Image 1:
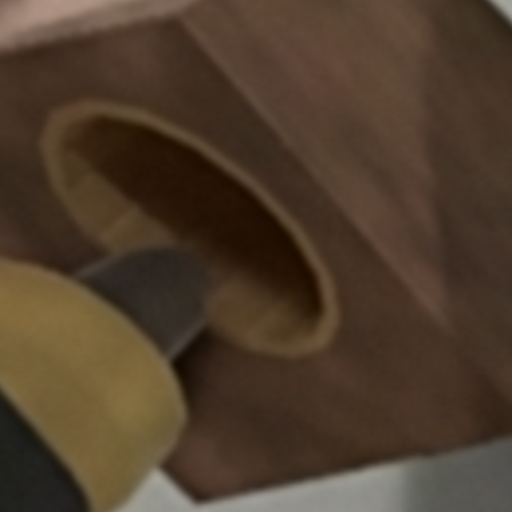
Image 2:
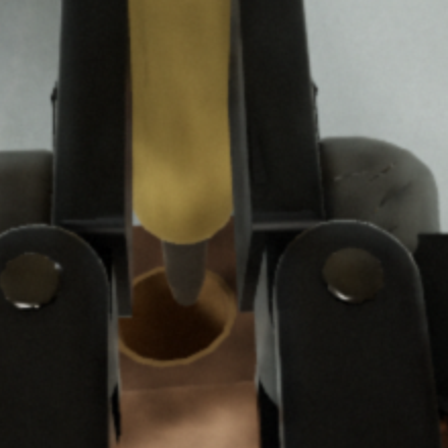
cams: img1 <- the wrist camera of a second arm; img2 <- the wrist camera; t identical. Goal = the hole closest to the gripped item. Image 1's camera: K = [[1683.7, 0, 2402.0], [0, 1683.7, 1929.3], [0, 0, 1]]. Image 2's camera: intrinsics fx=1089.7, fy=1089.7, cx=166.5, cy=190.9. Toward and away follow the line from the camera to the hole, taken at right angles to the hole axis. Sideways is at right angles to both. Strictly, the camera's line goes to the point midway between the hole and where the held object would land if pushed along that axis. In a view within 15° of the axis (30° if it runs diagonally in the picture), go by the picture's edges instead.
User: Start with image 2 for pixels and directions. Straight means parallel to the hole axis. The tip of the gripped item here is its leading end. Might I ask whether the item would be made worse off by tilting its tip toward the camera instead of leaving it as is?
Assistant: No
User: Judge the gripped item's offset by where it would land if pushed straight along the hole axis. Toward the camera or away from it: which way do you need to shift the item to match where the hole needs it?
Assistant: Toward
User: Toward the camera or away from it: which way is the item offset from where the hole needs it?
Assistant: Away
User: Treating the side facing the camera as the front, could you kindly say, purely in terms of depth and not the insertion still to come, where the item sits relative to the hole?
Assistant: Behind it
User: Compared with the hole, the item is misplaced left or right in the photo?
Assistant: Right
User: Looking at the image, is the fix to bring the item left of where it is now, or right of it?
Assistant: The fix is to bring it left.
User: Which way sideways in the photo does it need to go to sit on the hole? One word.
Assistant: left
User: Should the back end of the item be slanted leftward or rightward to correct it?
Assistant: It should be slanted leftward.
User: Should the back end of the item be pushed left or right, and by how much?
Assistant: Left, 8°
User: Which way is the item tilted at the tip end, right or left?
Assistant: Left
